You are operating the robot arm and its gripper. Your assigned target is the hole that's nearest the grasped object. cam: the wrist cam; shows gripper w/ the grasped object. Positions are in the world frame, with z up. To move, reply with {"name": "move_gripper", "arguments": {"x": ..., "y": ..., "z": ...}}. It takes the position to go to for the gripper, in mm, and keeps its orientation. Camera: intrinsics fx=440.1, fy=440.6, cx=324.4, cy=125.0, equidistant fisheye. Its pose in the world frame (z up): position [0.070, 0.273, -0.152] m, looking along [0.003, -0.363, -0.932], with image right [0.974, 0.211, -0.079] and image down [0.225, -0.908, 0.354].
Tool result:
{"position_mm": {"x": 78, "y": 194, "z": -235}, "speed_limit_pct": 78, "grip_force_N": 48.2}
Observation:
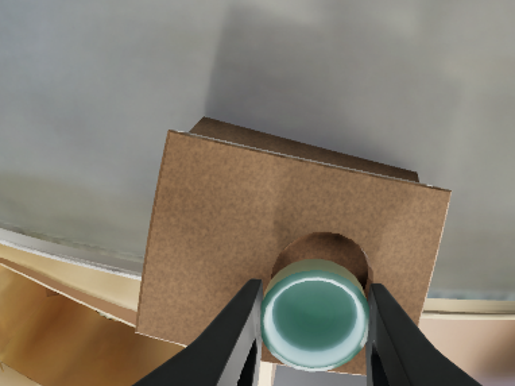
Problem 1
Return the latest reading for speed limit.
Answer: 78%

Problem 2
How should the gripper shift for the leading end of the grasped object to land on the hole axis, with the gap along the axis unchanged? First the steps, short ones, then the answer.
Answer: Now at {"x": 78, "y": 194, "z": -235}
Move by {"x": 2, "y": 5, "z": -2}
x: 78 + 2 = 80
y: 194 + 5 = 199
z: -235 - 2 = -237
=> {"name": "move_gripper", "arguments": {"x": 80, "y": 199, "z": -237}}
